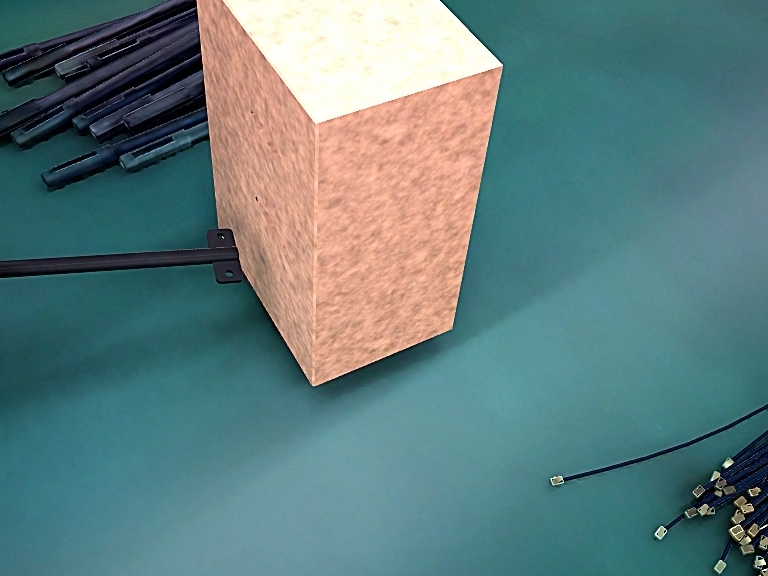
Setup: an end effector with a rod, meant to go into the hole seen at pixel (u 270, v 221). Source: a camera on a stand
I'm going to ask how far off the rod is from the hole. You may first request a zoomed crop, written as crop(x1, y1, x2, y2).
crop(0, 60, 380, 440)
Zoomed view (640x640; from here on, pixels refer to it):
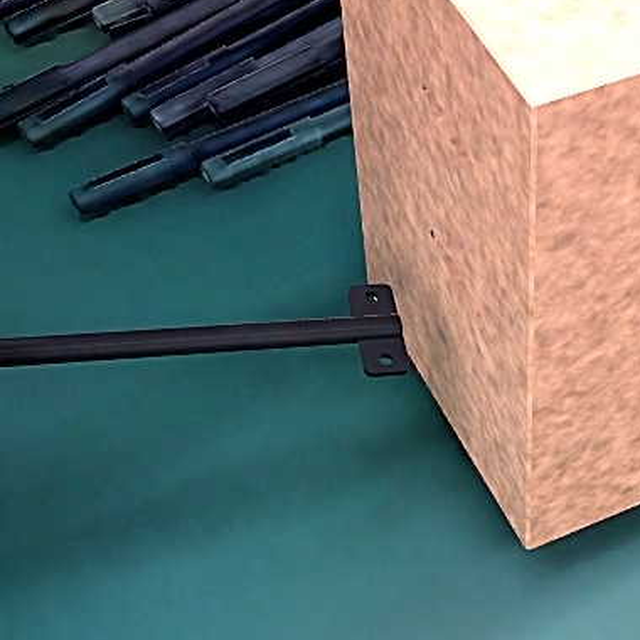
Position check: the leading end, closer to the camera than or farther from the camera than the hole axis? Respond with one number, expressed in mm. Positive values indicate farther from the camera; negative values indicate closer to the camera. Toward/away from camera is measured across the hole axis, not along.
+9.3
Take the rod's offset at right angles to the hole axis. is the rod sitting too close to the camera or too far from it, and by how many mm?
too far from the camera, 9.3 mm
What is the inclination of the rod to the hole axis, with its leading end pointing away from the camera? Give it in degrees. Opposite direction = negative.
0
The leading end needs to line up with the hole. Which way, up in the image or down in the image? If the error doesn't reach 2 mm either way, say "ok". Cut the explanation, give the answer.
Up
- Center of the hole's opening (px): [455, 272]
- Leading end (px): [400, 326]
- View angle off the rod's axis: 77°
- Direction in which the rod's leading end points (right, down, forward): [0.93, -0.08, 0.36]
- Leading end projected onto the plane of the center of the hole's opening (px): [451, 308]
